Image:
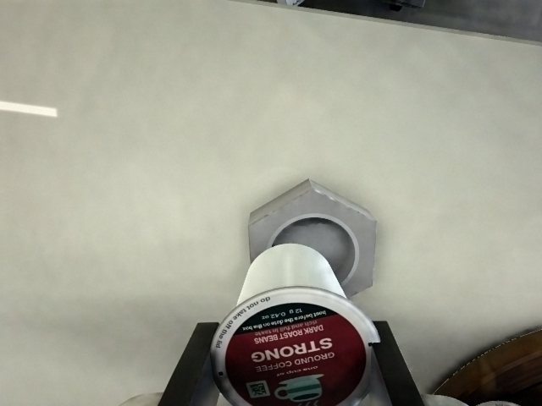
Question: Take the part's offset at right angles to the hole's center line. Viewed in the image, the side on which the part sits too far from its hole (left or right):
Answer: Left
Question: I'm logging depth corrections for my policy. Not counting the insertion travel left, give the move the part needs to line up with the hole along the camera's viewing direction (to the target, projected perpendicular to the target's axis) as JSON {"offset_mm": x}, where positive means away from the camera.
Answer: {"offset_mm": -1.4}
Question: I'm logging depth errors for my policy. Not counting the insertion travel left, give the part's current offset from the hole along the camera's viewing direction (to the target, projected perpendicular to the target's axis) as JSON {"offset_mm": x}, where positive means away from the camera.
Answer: {"offset_mm": 1.4}
